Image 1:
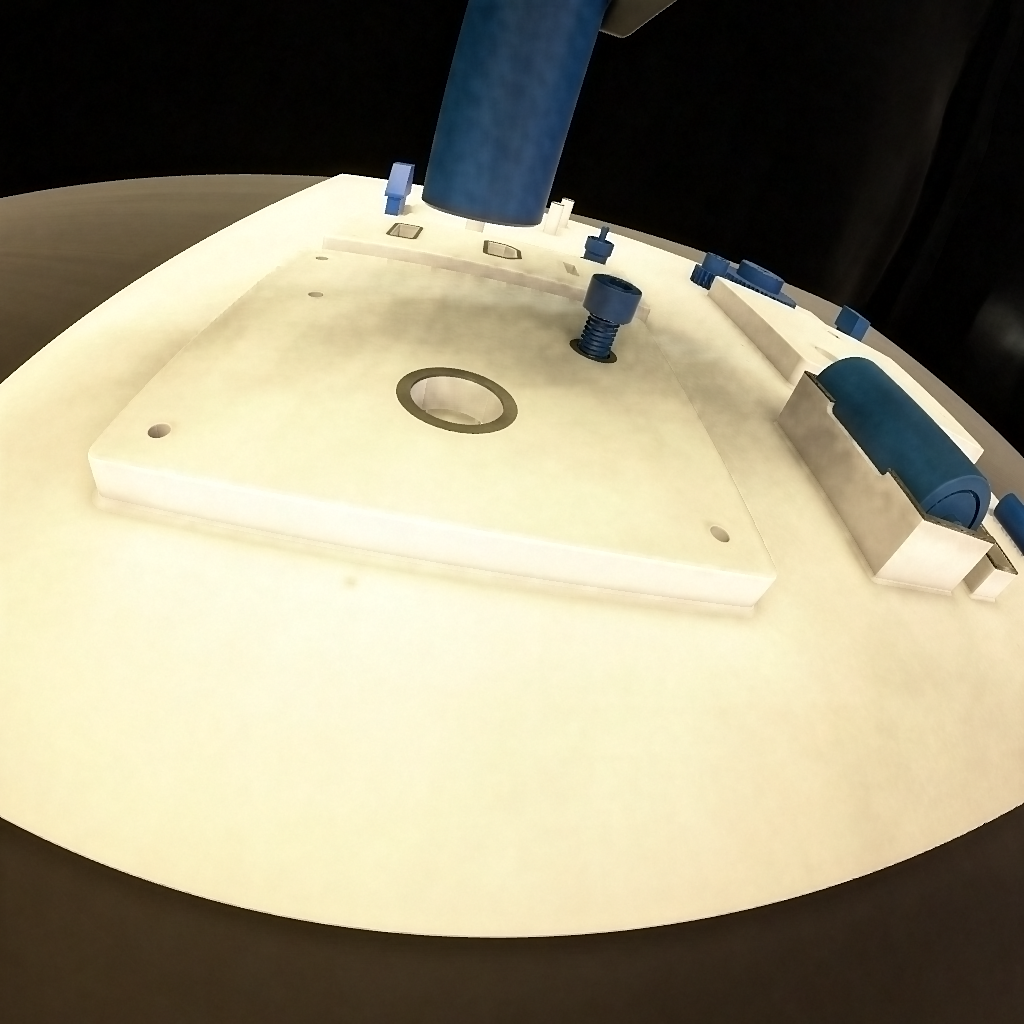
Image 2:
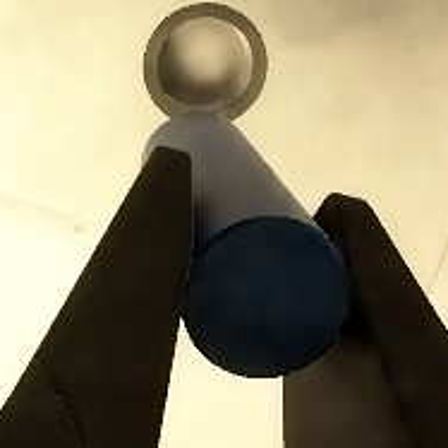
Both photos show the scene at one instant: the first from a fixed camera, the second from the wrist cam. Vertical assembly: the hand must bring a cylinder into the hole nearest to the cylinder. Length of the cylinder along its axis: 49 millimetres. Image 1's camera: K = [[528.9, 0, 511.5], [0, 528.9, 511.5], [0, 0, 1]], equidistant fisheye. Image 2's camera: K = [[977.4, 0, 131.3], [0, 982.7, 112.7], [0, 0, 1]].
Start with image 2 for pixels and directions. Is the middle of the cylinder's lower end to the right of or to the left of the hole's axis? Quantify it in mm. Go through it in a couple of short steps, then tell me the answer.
Leading end at [196, 166], hole at [205, 66]
Gap along the axis ≈ 35.1 mm
Pushed straight in, it lands at [166, 114]
Its miss has a component of 38.2 px to the left
Scale that way ≈ 5.62 px/mm
Offset = 38.2 / 5.62 = 6.8 mm
Answer: 6.8 mm left
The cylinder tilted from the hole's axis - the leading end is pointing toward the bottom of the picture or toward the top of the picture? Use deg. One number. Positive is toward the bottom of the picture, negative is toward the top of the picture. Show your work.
Leading end at [196, 166]
30 mm back along its center line: [232, 234]
If it were straight, that would be at [236, 236]
The difference has a component of 2.2 px toward the top of the picture
At about 8.54 px/mm, that's 2.2 / 8.54 = 0.3 mm
Its tail end leans asin(0.3 / 30) = 1° that way, so its leading end points toward the bottom of the picture
Answer: 1
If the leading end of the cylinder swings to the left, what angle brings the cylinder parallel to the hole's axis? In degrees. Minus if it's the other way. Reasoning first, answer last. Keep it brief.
Leading end at [196, 166]
30 mm back along its center line: [232, 234]
If it were straight, that would be at [236, 236]
The difference has a component of 3.8 px to the left
At about 8.82 px/mm, that's 3.8 / 8.82 = 0.4 mm
Its tail end leans asin(0.4 / 30) = 1° that way, so its leading end points to the right
Answer: 1
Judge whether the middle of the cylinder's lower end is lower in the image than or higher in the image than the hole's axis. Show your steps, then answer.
Leading end at [196, 166], hole at [205, 66]
Gap along the axis ≈ 35.1 mm
Pushed straight in, it lands at [166, 114]
Its miss has a component of 48.0 px toward the bottom of the picture
Scale that way ≈ 5.6 px/mm
Offset = 48.0 / 5.6 = 8.6 mm
Answer: lower
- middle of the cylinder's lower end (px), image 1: [481, 211]
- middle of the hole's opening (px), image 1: [457, 397]
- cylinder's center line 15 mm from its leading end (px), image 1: [508, 105]
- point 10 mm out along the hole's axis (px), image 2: [215, 76]
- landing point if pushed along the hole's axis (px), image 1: [431, 424]
